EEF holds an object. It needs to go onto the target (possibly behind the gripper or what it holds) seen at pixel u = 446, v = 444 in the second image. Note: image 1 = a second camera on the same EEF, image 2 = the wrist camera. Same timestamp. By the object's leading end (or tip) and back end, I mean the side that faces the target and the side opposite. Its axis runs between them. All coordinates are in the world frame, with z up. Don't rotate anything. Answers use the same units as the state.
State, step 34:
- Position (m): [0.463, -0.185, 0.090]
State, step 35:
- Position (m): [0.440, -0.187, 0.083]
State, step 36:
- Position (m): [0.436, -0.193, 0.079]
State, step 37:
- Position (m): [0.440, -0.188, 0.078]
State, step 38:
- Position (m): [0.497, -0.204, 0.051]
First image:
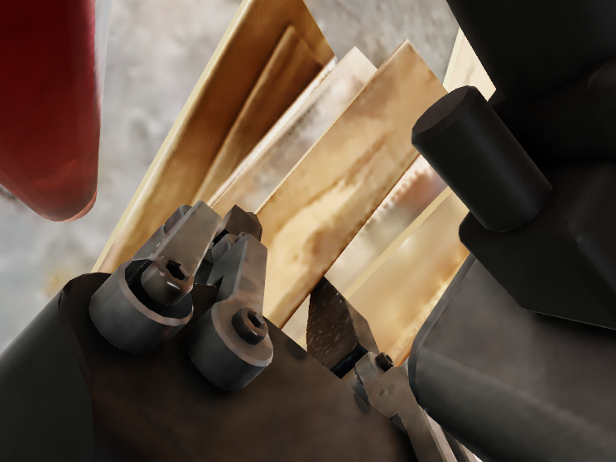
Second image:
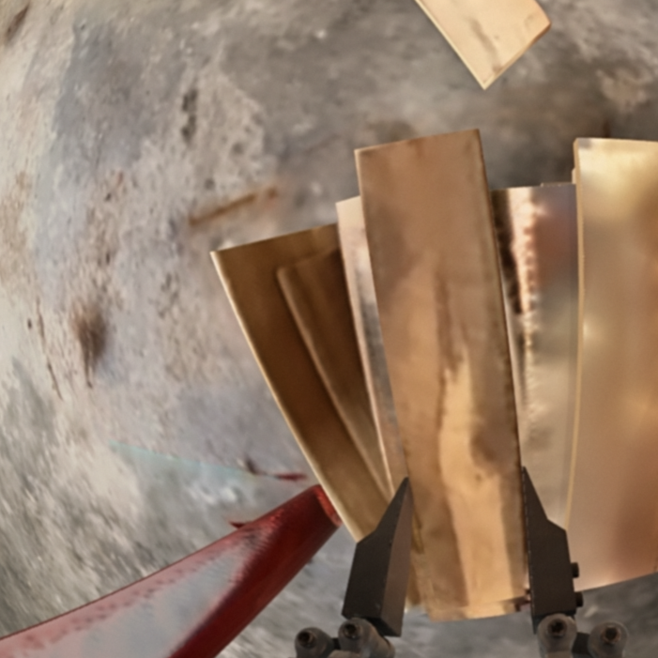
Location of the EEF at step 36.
[0.436, -0.193, 0.079]
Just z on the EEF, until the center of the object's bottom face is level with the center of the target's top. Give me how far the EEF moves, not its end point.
[0.000, 0.000, -0.011]
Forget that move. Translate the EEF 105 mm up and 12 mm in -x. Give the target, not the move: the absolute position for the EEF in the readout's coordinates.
[0.485, -0.204, 0.156]
